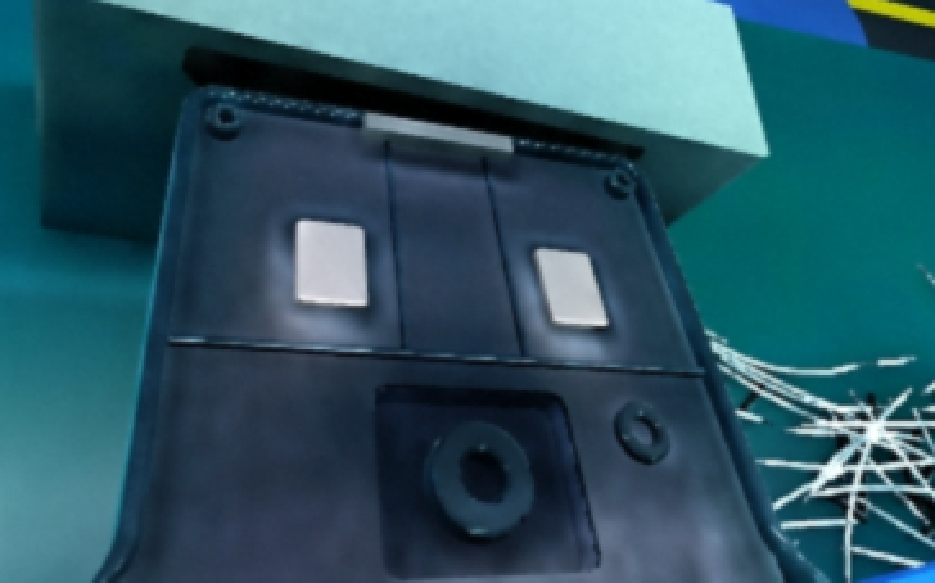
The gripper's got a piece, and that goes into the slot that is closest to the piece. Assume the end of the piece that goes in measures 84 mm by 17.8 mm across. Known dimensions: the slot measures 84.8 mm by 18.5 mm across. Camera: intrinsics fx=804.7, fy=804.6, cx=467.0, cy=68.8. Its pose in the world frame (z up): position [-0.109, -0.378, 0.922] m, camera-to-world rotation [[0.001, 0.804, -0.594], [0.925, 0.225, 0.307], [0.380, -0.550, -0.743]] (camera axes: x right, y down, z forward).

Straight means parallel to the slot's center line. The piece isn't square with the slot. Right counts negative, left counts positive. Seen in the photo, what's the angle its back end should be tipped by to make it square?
7°

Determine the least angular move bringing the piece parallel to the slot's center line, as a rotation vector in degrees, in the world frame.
[0, 12, -4]

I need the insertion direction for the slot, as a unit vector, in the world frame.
[-1.00, 0.00, 0.00]

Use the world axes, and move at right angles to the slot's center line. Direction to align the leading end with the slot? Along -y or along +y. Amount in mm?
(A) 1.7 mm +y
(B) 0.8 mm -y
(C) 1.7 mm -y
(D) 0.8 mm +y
B

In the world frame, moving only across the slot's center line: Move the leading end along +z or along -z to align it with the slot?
+z

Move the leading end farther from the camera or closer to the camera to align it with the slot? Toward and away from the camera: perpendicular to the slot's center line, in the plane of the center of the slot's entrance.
Closer

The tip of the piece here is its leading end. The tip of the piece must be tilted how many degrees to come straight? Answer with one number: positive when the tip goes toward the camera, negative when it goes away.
+10°

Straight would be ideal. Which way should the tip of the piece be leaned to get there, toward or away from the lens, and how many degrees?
Toward the lens, 10°

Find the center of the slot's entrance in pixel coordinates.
(421,126)

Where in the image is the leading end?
(422,151)

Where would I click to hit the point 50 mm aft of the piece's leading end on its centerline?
(459,430)

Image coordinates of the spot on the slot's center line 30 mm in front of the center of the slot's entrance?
(415,286)

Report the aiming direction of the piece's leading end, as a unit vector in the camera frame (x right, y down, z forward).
[-0.14, -0.68, 0.72]

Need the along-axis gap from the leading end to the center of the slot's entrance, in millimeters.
4.3 mm

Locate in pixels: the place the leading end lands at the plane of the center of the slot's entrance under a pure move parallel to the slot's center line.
(423,131)

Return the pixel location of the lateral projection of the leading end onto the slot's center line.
(421,147)
